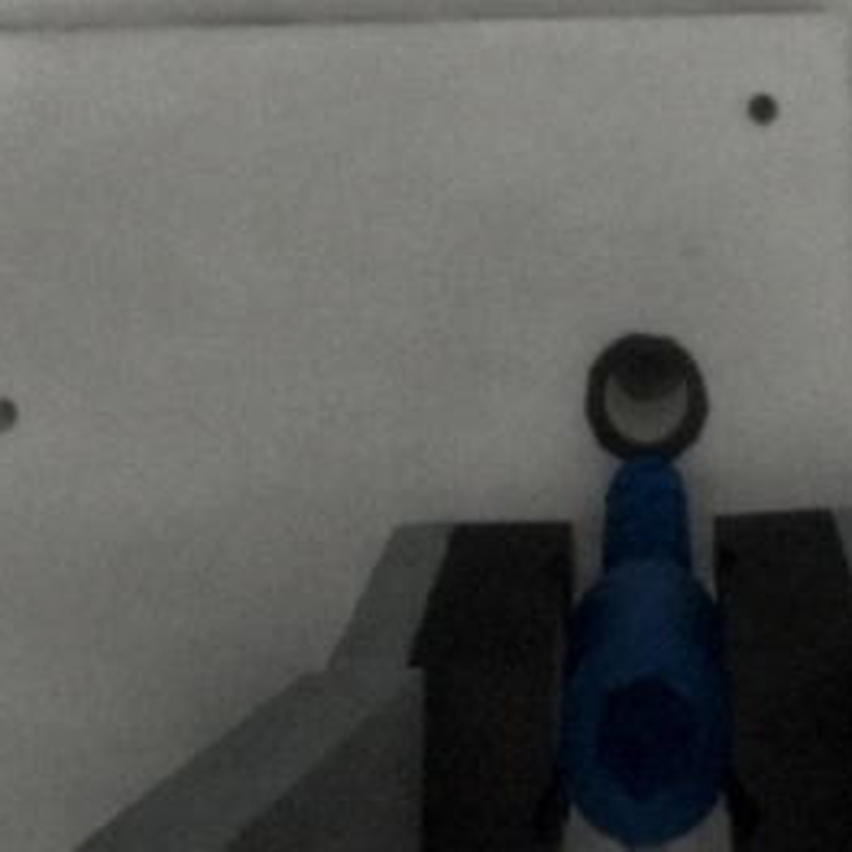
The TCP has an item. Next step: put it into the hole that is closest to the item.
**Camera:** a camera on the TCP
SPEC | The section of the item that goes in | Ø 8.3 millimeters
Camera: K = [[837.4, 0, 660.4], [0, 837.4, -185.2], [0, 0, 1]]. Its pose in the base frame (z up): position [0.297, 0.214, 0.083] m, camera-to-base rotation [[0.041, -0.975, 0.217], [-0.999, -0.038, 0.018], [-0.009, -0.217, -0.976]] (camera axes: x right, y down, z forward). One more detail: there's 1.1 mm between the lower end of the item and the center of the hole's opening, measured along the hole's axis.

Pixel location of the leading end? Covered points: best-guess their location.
(646, 497)
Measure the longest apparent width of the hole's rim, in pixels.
94
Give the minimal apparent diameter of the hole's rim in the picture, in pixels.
82
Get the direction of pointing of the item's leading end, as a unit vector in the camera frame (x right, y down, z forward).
[-0.01, 0.21, 0.98]
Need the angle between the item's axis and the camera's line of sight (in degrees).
27.0
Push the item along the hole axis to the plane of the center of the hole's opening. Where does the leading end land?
(646, 492)
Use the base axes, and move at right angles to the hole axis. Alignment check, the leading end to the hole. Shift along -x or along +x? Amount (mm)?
8 mm +x
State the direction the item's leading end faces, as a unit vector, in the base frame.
[0.01, 0.02, -1.00]
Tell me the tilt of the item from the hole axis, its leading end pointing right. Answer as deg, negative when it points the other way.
-1.2
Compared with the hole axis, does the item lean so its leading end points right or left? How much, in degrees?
1.2° left
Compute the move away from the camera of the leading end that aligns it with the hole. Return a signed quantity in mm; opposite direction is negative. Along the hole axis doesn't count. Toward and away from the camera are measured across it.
-8
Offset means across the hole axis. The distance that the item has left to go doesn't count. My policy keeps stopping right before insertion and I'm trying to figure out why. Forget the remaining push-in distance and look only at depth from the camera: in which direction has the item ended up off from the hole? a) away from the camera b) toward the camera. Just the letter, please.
a
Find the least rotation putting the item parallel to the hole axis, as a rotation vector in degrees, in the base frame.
[-1, 0, 0]
